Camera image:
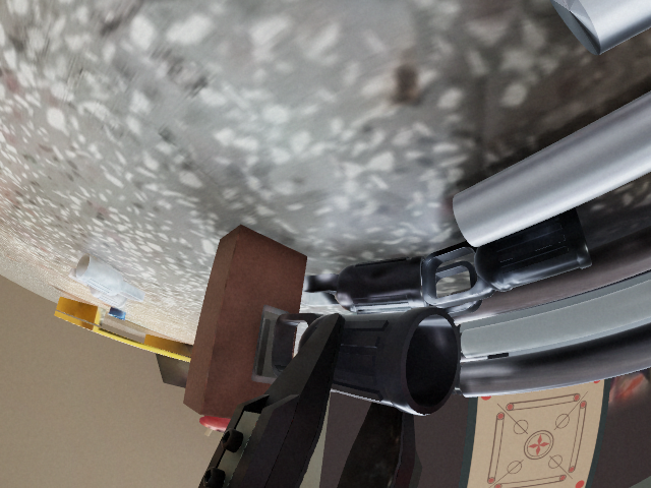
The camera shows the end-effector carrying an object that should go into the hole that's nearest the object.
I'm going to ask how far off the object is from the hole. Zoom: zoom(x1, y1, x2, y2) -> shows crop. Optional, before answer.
zoom(230, 138, 580, 488)
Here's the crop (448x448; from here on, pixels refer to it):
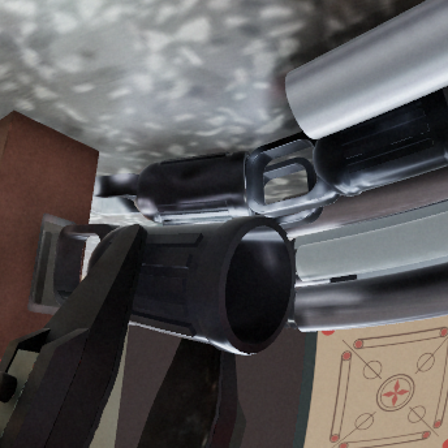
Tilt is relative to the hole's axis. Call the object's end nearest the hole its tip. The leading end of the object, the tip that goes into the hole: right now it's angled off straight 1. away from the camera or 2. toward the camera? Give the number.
1
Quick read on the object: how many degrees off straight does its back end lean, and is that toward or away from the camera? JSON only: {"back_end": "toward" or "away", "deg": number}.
{"back_end": "toward", "deg": 7}
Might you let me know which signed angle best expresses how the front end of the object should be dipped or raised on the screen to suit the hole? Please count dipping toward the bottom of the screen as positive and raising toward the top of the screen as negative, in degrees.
+6°
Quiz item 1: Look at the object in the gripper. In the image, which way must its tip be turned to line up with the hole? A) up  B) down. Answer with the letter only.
B
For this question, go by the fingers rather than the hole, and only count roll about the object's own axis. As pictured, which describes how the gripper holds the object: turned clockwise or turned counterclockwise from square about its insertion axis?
It's held turned counterclockwise from square.
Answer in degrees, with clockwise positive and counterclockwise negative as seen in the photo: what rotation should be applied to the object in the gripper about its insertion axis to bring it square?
+27°
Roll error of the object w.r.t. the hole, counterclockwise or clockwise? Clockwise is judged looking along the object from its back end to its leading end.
counterclockwise
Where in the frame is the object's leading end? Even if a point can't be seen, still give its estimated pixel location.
(65, 264)
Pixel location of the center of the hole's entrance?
(53, 265)
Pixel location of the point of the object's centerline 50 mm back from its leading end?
(158, 279)
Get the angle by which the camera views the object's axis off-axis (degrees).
28 deg
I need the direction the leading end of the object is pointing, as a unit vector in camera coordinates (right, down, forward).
[-0.59, 0.20, 0.78]
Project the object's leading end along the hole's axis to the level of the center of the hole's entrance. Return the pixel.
(54, 264)
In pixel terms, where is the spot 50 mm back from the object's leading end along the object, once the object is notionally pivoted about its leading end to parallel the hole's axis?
(174, 259)
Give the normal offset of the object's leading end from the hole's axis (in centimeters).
0.0 cm
